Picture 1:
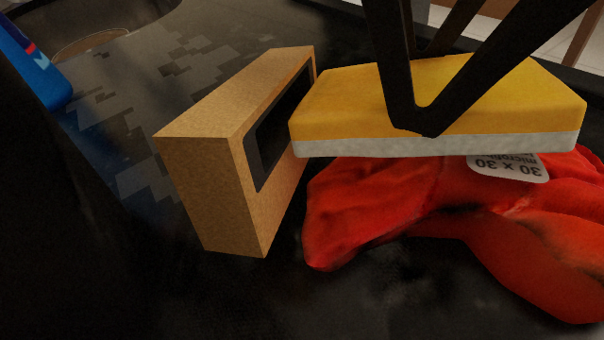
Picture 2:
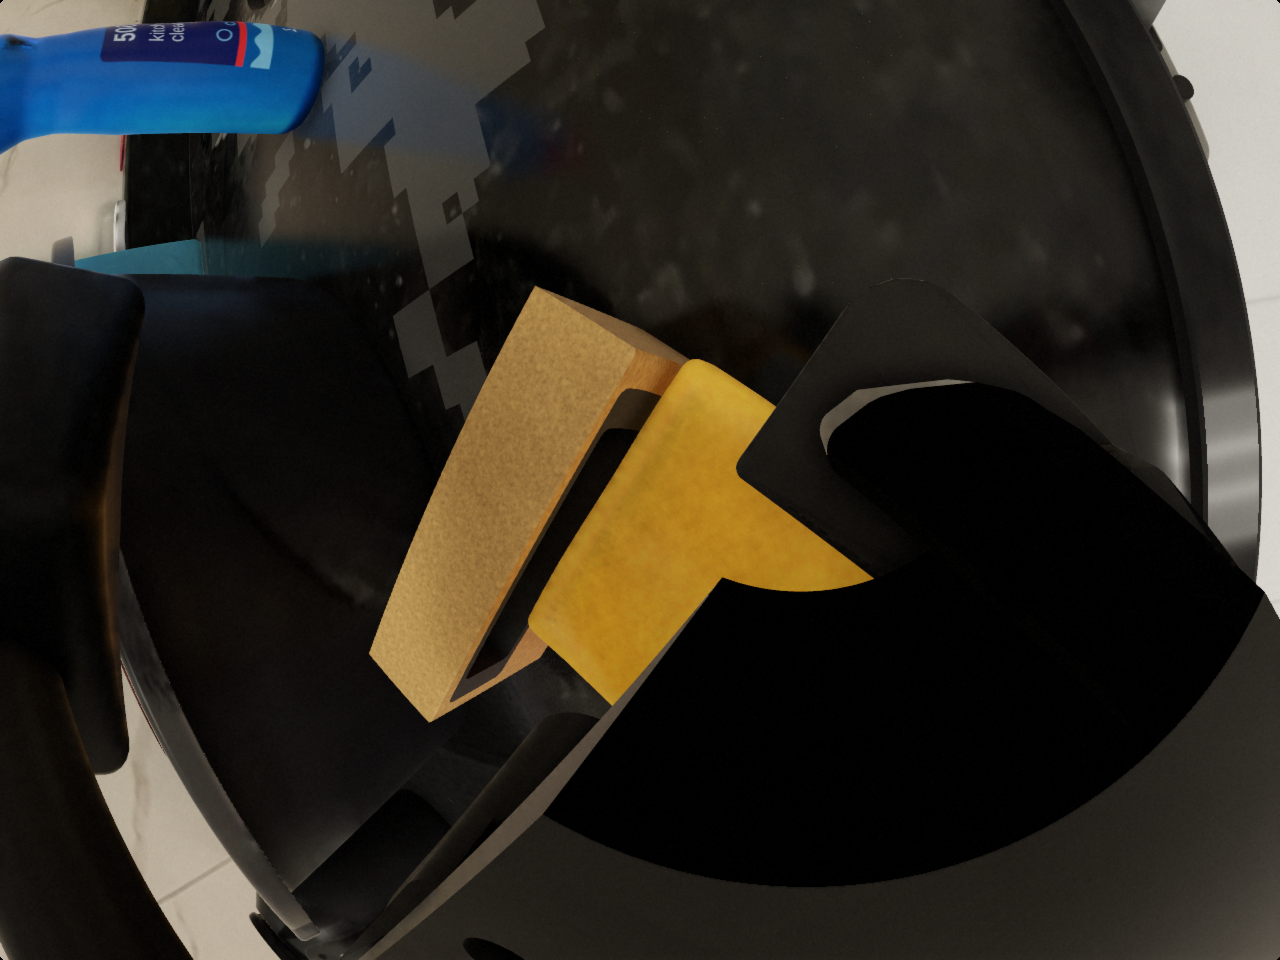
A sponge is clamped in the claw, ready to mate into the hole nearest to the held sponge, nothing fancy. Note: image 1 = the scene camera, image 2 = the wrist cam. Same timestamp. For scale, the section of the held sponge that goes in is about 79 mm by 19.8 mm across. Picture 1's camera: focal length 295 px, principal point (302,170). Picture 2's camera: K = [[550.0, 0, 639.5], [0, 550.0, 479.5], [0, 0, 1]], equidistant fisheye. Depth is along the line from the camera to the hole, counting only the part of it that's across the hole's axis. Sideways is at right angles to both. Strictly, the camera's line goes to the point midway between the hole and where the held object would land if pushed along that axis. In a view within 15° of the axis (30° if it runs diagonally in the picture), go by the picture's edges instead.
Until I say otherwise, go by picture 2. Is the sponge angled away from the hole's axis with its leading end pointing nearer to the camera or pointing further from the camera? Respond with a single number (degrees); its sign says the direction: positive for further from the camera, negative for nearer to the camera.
3

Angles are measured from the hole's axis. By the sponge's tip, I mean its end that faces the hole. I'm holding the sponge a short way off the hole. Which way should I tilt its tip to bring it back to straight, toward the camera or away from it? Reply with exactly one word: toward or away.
toward

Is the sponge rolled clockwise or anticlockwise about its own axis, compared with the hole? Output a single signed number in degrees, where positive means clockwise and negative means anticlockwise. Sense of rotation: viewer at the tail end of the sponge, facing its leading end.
1

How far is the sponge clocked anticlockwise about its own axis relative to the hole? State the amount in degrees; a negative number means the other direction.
-1

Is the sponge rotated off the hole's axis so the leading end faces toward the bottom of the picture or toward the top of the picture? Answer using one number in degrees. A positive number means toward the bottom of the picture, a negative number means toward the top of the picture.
-2

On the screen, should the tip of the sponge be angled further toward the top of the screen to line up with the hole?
No

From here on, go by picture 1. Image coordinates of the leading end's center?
(309,107)

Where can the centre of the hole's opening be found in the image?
(290,110)

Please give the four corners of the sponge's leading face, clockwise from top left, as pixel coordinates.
(321,69), (325,99), (293,159), (284,121)

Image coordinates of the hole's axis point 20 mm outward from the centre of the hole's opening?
(331,110)

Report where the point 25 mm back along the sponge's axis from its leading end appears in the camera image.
(355,104)

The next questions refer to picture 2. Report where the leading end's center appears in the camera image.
(614,498)

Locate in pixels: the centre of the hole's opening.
(546,564)

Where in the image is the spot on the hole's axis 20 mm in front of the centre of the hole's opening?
(607,617)

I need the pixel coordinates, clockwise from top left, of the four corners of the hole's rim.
(605,428), (645,429), (507,657), (462,681)

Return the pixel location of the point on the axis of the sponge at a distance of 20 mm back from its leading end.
(676,549)

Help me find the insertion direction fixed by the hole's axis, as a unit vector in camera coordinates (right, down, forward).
[-0.76, -0.58, 0.29]

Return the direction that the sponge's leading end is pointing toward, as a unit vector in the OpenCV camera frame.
[-0.73, -0.58, 0.35]

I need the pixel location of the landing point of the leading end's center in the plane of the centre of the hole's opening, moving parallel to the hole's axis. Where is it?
(604,490)

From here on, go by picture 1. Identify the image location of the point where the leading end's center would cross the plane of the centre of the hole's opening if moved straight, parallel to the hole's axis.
(304,107)

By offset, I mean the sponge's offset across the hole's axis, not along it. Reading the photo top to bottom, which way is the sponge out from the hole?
Toward the top

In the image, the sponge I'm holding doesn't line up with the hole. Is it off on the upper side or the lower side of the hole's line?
upper
